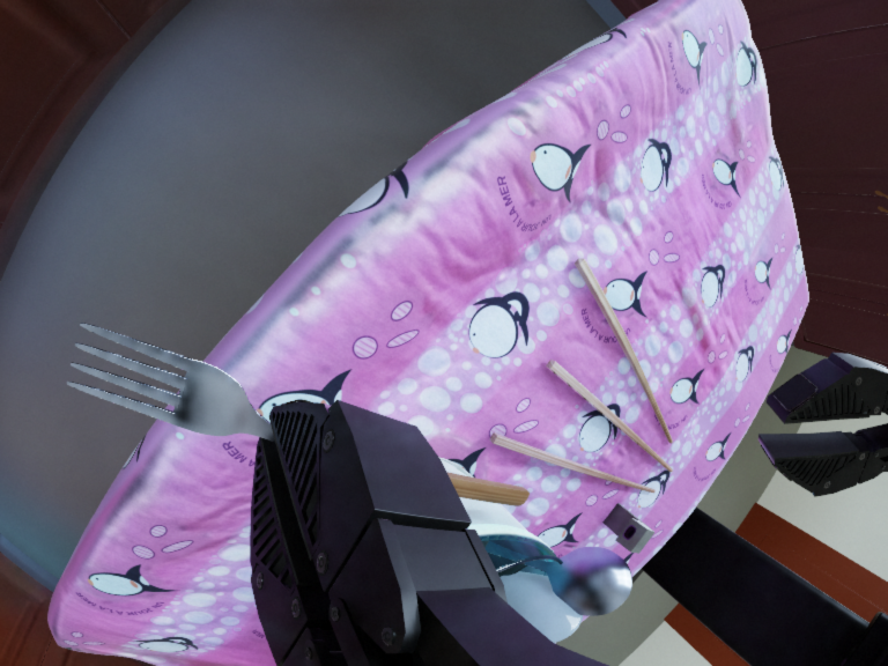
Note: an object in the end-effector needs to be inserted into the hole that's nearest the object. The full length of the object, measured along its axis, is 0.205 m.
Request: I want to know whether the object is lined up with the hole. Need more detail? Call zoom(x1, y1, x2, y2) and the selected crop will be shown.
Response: zoom(470, 410, 670, 610)
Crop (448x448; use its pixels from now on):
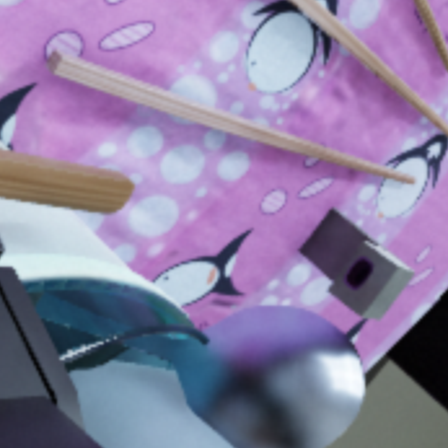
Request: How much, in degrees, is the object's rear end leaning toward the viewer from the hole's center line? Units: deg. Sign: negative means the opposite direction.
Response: -5
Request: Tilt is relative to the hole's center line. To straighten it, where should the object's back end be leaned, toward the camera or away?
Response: It should be leaned toward the camera.
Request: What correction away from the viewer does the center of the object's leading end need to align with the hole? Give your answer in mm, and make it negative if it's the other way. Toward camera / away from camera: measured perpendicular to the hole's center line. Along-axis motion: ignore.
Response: +2
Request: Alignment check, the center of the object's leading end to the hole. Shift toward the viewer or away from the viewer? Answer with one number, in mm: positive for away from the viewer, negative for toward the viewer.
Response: +2
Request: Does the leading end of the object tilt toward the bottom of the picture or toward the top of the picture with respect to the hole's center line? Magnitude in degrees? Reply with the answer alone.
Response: 6 deg up
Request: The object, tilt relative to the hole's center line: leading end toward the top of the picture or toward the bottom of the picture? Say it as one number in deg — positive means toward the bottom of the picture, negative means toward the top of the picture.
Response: -6
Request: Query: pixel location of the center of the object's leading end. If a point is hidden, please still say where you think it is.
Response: (123, 194)
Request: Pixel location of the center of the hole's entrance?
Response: (358, 273)
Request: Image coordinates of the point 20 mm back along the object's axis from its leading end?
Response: (67, 184)
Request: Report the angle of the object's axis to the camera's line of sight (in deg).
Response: 38
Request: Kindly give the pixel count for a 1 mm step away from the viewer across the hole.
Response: 2.2
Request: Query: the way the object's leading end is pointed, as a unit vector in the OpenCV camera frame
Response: [0.75, 0.39, 0.54]
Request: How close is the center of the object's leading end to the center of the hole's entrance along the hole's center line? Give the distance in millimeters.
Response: Hard to tell at this size: about 186 to 227 mm. A closer look would settle it.
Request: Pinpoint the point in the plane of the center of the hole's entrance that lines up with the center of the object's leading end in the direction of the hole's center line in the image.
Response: (363, 273)
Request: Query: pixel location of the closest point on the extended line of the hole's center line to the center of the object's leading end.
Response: (115, 194)
